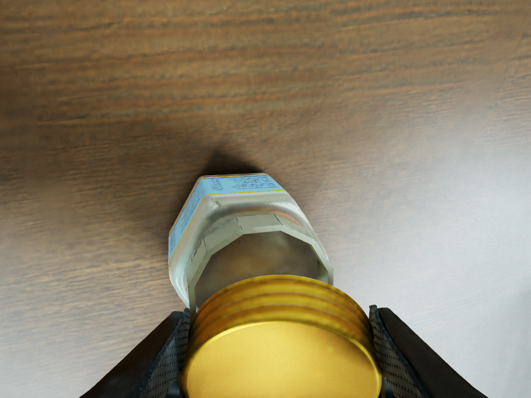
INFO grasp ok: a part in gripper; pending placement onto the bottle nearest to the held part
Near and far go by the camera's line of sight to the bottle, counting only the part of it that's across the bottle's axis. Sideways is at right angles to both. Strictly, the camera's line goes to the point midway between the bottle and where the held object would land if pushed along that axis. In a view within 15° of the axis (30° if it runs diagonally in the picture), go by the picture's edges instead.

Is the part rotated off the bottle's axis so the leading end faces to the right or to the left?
right
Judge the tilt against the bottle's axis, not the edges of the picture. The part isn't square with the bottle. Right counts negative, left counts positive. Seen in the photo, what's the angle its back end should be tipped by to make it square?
-17°
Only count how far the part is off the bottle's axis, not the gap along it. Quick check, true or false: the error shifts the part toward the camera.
False
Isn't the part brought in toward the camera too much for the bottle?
No
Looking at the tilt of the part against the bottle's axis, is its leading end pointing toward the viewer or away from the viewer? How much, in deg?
8° toward
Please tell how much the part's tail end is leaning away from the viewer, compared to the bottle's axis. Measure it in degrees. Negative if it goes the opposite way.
8
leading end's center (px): (280, 344)
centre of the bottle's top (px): (263, 295)
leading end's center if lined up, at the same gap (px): (271, 312)
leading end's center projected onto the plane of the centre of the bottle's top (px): (272, 326)
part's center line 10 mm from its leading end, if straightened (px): (292, 374)
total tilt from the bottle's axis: 19°
